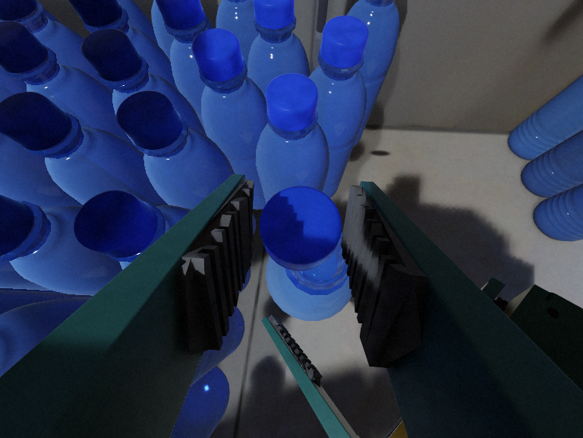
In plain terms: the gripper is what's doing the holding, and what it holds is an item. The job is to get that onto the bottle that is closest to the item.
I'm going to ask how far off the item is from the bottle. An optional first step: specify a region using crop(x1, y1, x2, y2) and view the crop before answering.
crop(210, 150, 370, 310)
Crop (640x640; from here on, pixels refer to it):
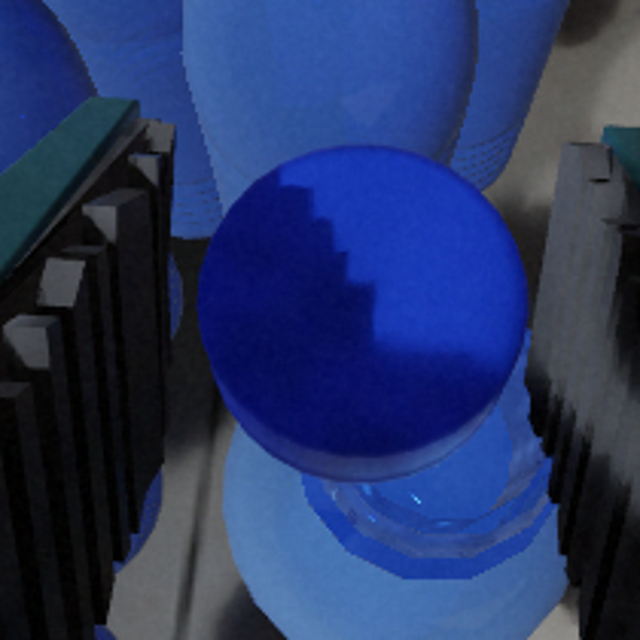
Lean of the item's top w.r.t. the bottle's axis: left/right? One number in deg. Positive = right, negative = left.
0
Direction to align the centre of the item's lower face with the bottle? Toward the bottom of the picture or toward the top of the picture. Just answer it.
down
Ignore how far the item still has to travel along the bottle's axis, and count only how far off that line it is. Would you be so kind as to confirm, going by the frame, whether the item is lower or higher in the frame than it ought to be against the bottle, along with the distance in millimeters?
Higher, 6.8 mm
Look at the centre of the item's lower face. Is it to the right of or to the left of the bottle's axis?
left
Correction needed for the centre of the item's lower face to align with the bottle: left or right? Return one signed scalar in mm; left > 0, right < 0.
-8.6
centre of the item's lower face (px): (359, 332)
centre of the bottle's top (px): (446, 409)
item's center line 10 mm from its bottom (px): (362, 299)
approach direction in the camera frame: [0.01, 0.34, 0.94]
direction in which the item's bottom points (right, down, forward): [0.01, 0.35, 0.94]
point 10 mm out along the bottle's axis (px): (459, 385)
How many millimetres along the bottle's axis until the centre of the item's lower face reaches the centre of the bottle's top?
Hard to tell from nearly end-on: roughly 0 to 8 mm. A side view would help.
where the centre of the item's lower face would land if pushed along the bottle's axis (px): (358, 343)
